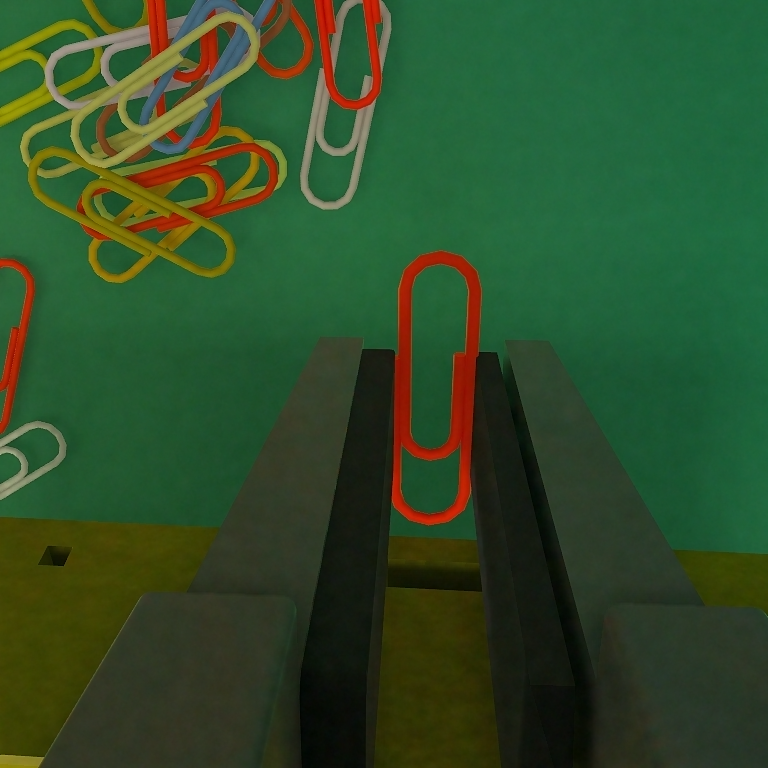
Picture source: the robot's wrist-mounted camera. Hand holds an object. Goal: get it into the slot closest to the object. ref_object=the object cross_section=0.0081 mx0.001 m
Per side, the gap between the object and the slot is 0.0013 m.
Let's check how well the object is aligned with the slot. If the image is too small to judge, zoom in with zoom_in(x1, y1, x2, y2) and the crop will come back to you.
zoom_in(160, 200, 610, 650)
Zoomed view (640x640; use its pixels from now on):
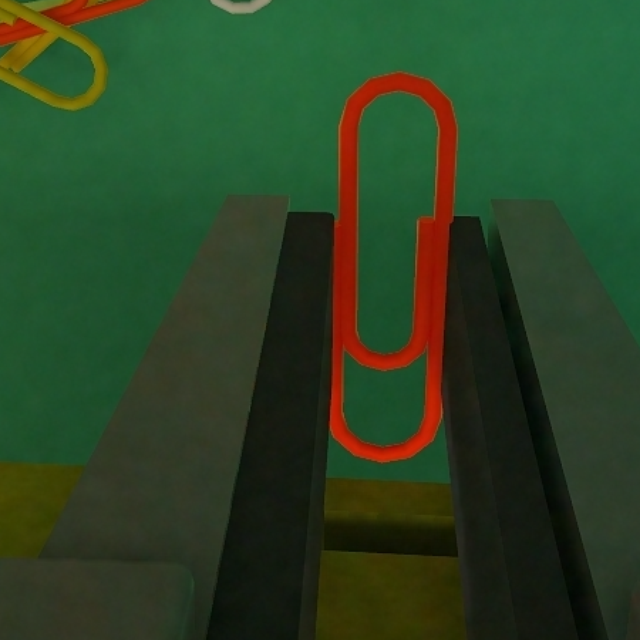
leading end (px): (382, 462)
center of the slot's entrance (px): (395, 533)
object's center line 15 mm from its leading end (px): (387, 263)
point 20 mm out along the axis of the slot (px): (409, 297)
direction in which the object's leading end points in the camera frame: [0.00, 0.92, 0.40]
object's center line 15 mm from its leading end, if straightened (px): (391, 287)
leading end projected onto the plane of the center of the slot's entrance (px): (381, 490)
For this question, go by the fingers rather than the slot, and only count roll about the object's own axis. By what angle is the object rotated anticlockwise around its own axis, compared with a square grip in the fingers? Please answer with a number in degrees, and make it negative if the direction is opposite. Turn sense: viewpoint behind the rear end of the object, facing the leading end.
-1.0
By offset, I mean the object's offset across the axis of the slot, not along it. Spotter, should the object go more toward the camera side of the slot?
Yes
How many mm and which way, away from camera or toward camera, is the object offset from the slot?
4 mm away from the camera.
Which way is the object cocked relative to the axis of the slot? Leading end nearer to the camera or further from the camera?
nearer
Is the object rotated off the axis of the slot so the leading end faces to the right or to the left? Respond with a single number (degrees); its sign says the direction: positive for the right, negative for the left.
1.3
